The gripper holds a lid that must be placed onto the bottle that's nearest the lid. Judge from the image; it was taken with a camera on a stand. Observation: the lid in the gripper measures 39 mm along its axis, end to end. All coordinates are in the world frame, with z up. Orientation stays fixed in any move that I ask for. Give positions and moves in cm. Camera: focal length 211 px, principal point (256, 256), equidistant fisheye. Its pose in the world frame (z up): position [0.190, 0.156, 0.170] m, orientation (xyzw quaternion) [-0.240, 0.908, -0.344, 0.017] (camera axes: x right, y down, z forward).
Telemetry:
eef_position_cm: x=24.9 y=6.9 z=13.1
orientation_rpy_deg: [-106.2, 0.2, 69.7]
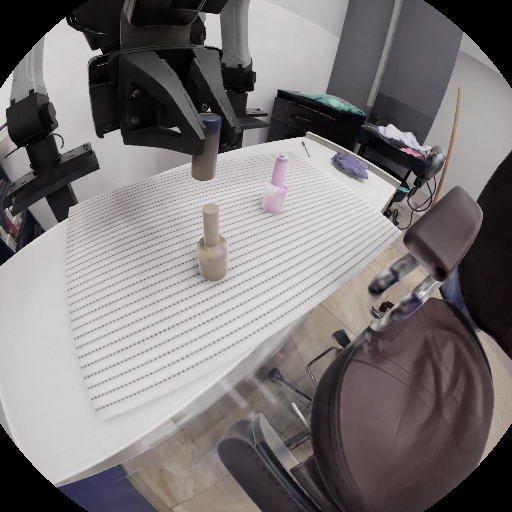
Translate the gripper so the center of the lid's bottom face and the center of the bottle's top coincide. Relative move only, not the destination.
x=-0.5 y=-0.1 z=-2.6
